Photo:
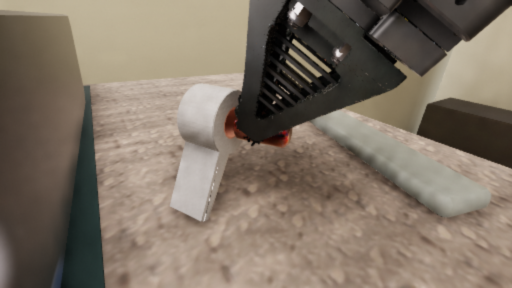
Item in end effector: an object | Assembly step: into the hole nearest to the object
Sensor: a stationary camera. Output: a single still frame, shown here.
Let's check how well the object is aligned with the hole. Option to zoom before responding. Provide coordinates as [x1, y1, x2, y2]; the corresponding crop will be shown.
[200, 80, 300, 180]
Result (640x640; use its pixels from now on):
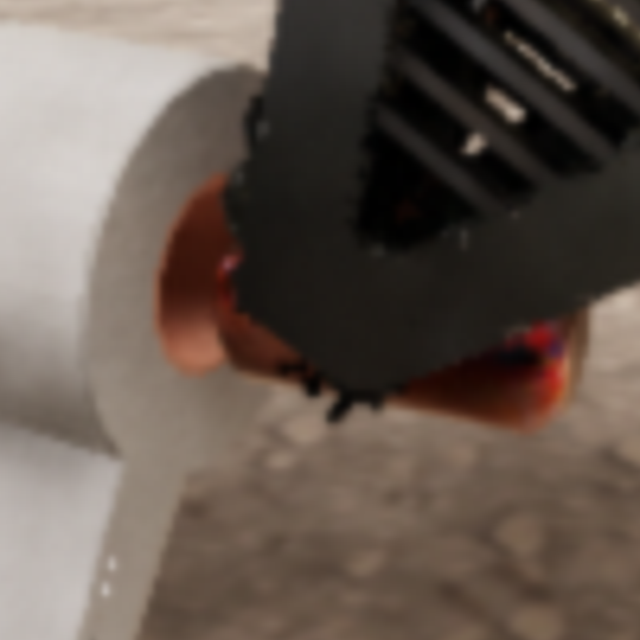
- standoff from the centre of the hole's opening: 1 mm
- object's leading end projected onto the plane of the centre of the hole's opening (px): [231, 291]

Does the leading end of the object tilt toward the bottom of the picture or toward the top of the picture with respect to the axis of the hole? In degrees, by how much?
3° down

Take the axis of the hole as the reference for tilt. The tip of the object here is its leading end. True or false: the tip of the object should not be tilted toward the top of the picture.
False

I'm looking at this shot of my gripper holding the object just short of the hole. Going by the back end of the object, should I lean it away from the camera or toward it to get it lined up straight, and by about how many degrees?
Toward the camera, 8°
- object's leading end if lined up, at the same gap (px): [223, 277]
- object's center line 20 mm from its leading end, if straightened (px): [426, 340]
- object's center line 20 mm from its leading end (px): [438, 332]
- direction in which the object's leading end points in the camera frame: [-0.93, -0.20, 0.29]

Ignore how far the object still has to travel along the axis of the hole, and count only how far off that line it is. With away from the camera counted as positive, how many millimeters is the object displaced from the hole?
4 mm

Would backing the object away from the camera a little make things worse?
Yes
